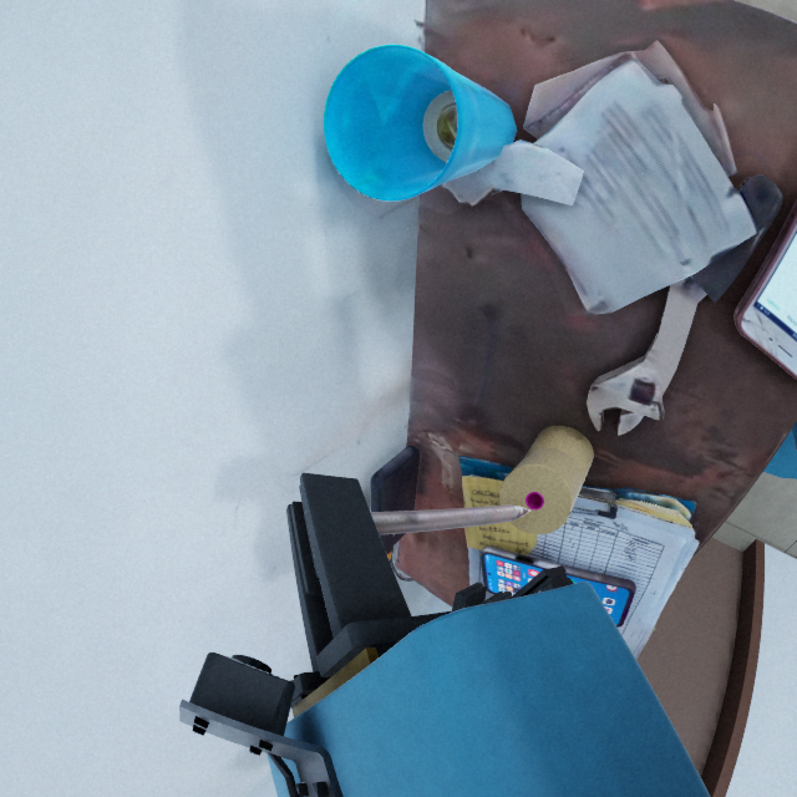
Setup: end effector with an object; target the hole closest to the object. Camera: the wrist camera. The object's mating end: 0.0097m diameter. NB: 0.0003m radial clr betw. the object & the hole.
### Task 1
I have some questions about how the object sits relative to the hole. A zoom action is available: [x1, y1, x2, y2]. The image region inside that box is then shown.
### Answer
[470, 450, 600, 580]
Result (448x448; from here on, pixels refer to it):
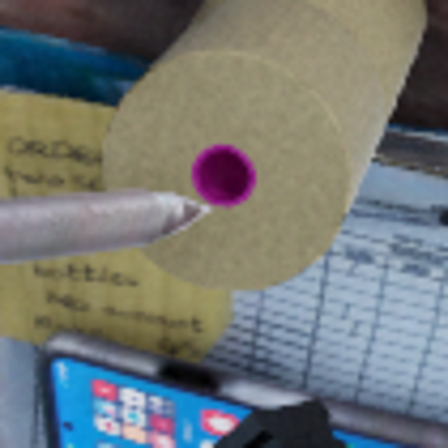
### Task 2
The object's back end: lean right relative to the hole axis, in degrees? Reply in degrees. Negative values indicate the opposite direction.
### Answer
-20
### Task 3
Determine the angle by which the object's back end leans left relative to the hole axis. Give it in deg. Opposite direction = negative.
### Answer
20
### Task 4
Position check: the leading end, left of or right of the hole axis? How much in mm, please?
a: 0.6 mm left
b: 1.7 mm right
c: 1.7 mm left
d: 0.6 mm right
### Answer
b
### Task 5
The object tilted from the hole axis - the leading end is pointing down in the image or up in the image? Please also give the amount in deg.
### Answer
down, 14°
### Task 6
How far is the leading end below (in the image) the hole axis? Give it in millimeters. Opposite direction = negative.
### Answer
-0.7
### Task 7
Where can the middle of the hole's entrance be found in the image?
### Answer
(223,176)
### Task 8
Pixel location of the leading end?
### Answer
(208,209)
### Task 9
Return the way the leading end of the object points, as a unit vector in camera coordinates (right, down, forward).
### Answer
[0.79, 0.14, 0.59]
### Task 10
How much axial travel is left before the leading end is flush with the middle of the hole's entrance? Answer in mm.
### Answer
16.7 mm
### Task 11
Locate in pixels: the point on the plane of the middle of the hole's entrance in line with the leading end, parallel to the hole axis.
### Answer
(232,174)
